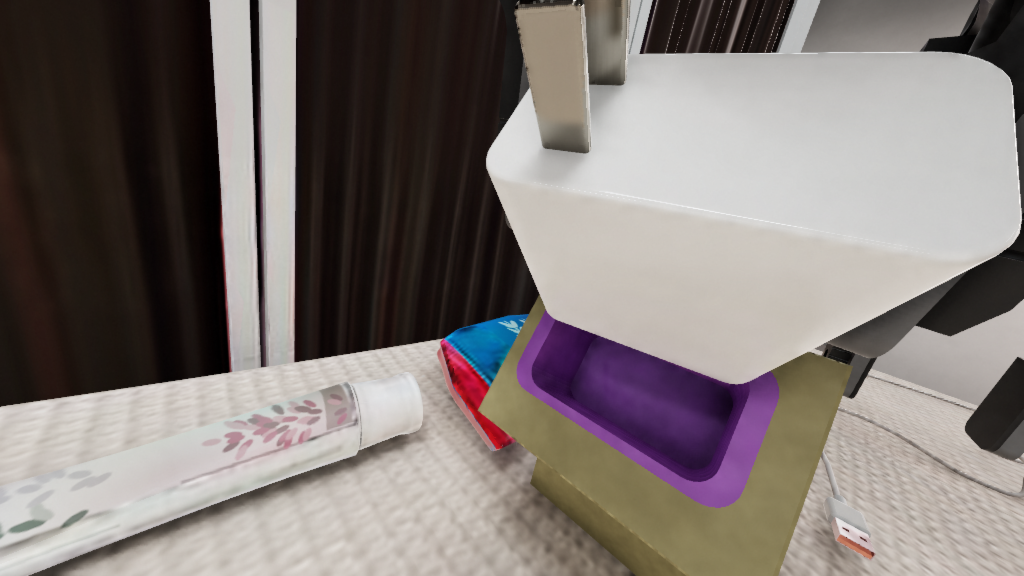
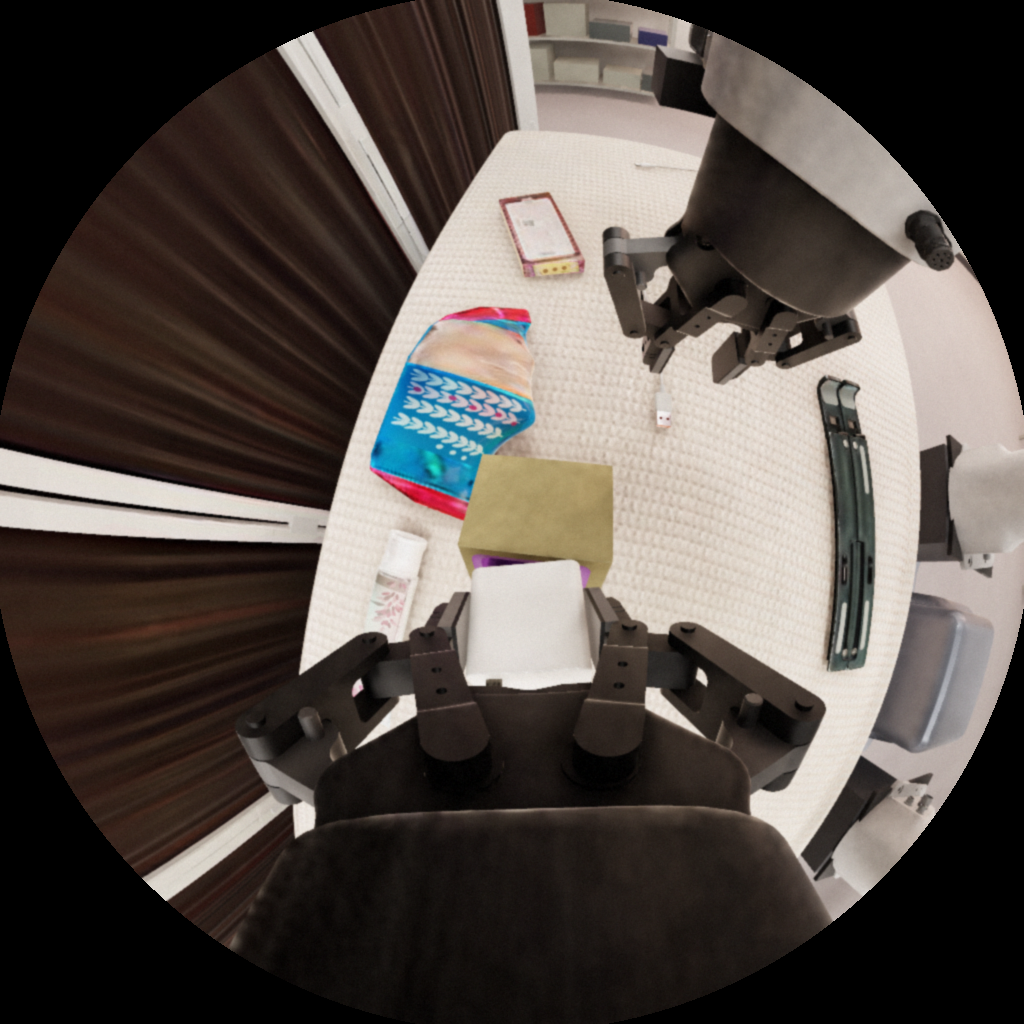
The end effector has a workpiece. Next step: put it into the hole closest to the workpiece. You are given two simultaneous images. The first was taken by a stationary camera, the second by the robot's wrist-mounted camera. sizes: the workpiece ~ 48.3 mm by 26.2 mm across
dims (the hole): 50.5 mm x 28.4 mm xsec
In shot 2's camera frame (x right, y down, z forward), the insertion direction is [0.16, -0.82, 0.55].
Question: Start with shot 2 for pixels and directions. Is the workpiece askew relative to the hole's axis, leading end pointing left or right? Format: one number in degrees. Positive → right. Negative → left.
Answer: -9

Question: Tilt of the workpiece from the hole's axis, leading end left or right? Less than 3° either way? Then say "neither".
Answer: Left

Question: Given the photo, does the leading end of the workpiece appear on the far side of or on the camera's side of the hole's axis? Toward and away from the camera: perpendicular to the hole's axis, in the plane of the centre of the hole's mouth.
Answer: Camera's side

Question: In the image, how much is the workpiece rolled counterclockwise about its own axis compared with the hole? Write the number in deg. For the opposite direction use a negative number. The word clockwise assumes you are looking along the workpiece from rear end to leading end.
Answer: 6

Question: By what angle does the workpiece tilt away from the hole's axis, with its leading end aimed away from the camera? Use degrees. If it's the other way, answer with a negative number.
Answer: 9

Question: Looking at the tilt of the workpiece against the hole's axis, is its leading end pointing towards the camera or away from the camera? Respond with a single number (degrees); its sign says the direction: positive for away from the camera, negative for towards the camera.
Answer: 9

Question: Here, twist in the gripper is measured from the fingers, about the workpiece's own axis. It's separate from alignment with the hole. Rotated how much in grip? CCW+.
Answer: +6°

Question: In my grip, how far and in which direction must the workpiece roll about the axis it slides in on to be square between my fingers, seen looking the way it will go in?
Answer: 6° clockwise

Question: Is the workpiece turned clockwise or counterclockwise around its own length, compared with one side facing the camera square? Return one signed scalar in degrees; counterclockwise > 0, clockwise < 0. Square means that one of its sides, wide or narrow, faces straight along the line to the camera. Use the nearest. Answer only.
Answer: 5
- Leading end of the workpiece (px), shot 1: [648, 300]
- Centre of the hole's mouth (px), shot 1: [623, 376]
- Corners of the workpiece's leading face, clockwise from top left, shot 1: [576, 236], [776, 285], [752, 393], [538, 314]
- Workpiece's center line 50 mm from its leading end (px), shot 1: [699, 114]
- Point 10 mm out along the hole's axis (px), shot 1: [616, 369]
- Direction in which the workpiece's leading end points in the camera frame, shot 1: [0.26, 0.45, 0.86]
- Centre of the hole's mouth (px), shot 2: [530, 574]
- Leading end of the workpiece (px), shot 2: [527, 578]
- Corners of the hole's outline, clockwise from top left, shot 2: [479, 556], [581, 568], [575, 589], [486, 579]
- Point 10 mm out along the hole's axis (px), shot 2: [527, 592]
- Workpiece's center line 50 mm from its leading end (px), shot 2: [530, 684]
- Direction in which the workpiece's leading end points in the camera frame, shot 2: [0.00, -0.74, 0.68]
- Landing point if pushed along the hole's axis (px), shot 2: [530, 558]
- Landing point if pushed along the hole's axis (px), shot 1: [653, 314]

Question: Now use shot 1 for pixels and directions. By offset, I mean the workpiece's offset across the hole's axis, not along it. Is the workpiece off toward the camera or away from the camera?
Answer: away from the camera

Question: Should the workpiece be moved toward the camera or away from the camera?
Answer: toward the camera
